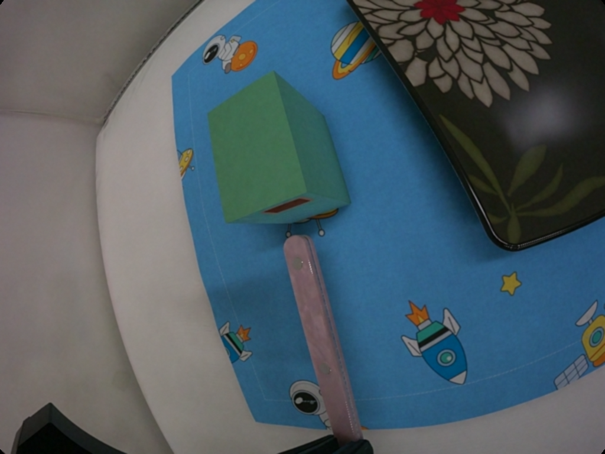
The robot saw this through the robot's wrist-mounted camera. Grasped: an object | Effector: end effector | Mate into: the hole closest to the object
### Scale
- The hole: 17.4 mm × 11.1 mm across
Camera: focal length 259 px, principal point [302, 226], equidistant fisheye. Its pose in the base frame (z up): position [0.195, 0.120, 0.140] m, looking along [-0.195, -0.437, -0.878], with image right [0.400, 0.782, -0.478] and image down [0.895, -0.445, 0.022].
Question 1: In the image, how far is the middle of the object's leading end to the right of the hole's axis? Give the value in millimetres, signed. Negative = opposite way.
0.4
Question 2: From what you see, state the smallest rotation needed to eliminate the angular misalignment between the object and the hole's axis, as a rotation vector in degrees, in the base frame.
[1, 6, -4]
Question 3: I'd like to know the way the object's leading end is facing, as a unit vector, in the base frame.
[-0.99, 0.12, -0.10]
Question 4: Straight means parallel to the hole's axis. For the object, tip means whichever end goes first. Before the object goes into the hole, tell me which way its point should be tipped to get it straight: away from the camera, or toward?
Toward
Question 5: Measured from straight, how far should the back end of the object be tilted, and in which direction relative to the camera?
6.9°, away from the camera
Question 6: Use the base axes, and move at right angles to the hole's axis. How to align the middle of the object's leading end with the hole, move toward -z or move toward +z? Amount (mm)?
5.0 mm +z
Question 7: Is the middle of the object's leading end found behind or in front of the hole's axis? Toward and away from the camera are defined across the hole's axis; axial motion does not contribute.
Behind
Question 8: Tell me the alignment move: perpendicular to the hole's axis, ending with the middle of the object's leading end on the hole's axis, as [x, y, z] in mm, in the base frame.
[0.5, 2.4, 5.0]
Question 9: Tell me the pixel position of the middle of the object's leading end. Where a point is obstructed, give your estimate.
[295, 236]
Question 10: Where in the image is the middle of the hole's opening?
[287, 206]
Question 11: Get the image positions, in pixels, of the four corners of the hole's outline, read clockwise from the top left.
[262, 212], [299, 198], [311, 200], [277, 212]
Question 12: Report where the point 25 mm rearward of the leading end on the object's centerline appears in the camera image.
[310, 293]
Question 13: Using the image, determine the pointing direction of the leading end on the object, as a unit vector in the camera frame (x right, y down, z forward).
[-0.25, -0.94, 0.23]
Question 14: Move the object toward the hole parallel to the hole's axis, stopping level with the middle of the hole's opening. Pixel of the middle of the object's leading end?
[288, 208]
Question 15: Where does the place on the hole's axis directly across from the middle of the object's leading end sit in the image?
[294, 235]
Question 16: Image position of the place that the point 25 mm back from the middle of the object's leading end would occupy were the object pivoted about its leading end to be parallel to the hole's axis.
[310, 292]
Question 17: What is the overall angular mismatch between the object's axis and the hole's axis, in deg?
6.9
